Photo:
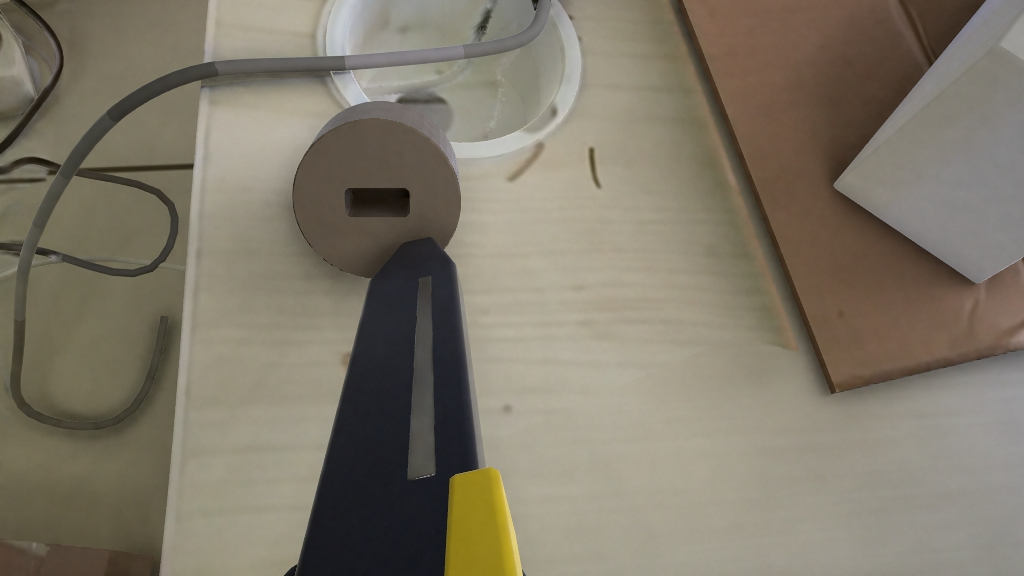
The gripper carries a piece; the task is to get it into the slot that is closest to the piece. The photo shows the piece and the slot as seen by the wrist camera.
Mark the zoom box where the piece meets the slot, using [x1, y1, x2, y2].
[300, 140, 550, 390]
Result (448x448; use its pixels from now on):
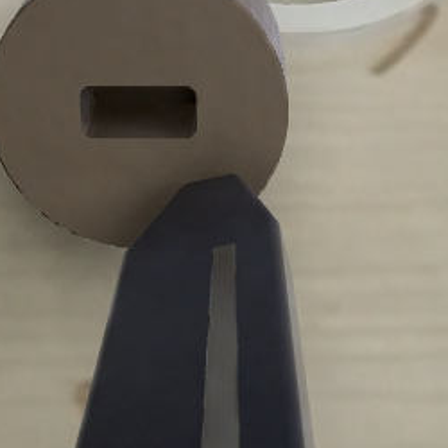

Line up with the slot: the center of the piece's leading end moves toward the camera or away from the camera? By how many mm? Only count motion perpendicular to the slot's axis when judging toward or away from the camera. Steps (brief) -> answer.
Leading end at (212, 186), slot at (138, 112)
Gap along the axis ≈ 4.6 mm
Pushed straight in, it lands at (212, 175)
Its miss has a component of 50.8 px away from the camera
Scale that way ≈ 7.09 px/mm
Offset = 50.8 / 7.09 = 7.2 mm
Answer: Toward, 7.2 mm

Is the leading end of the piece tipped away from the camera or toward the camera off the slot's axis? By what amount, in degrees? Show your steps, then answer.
If it were straight, the piece would be seen about 20° from end-on
It's seen about 21° from end-on
Its back end leans 21 - 20 = 1° away from the camera, so its leading end points toward the camera
Answer: Toward, 1 degree

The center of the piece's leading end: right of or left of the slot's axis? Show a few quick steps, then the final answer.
Leading end at (212, 186), slot at (138, 112)
Gap along the axis ≈ 4.6 mm
Pushed straight in, it lands at (212, 175)
Its miss has a component of 82.6 px right
Scale that way ≈ 7.53 px/mm
Offset = 82.6 / 7.53 = 11.0 mm
Answer: Right

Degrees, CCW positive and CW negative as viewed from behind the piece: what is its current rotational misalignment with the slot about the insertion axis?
13°

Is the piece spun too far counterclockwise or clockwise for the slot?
Counterclockwise

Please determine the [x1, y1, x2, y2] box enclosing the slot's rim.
[78, 85, 197, 138]

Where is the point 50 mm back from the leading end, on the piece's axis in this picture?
(203, 360)

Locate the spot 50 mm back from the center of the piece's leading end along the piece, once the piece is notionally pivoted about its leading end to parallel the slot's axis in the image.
(200, 352)
